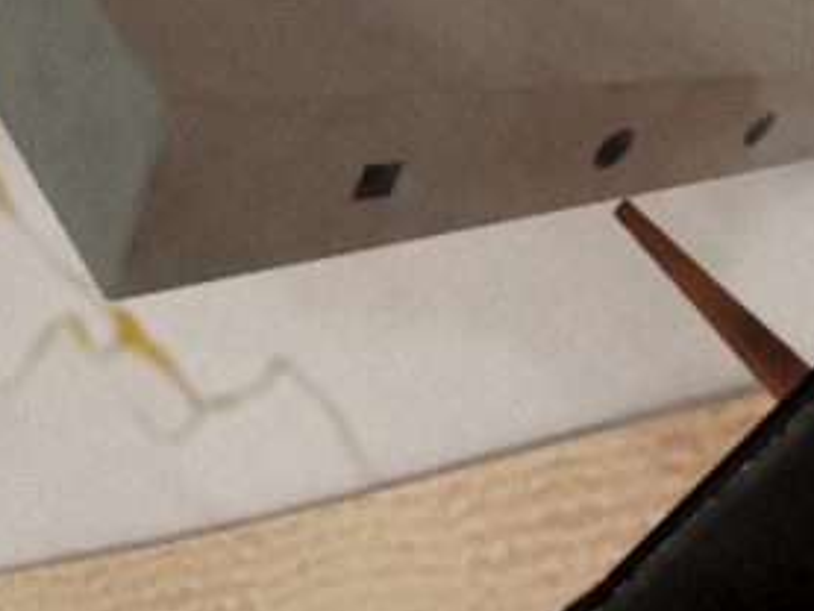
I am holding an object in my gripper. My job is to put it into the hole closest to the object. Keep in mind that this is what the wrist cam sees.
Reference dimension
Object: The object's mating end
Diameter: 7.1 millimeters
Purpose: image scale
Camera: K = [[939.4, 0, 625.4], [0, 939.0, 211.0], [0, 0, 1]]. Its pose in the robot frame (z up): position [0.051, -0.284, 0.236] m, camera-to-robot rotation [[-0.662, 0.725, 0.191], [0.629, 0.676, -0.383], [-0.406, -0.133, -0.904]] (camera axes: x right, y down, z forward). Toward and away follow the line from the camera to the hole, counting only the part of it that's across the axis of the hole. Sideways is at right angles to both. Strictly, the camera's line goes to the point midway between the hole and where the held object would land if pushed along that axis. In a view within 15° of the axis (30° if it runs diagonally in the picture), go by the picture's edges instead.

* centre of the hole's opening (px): (614, 149)
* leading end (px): (618, 204)
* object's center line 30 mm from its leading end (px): (755, 346)
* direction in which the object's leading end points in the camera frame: [-0.68, -0.70, 0.22]
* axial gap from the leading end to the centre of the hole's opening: 9.6 mm
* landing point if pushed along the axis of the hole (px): (580, 164)

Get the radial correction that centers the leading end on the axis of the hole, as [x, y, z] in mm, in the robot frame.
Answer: [-4.7, 0.0, -5.4]

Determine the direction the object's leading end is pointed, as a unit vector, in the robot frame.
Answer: [-0.02, -0.98, 0.17]

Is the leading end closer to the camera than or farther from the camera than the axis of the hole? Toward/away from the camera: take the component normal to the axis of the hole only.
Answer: closer

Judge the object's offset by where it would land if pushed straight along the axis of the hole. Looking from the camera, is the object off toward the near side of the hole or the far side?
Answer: Near side

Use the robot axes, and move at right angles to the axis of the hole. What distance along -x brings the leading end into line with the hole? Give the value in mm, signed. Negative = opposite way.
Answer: 4.7

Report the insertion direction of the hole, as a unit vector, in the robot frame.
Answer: [0.00, -1.00, 0.00]

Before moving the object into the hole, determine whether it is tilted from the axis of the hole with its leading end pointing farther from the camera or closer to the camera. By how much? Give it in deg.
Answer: closer, 10°

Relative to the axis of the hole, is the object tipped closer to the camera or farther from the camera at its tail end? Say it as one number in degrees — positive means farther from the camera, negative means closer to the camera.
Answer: 10
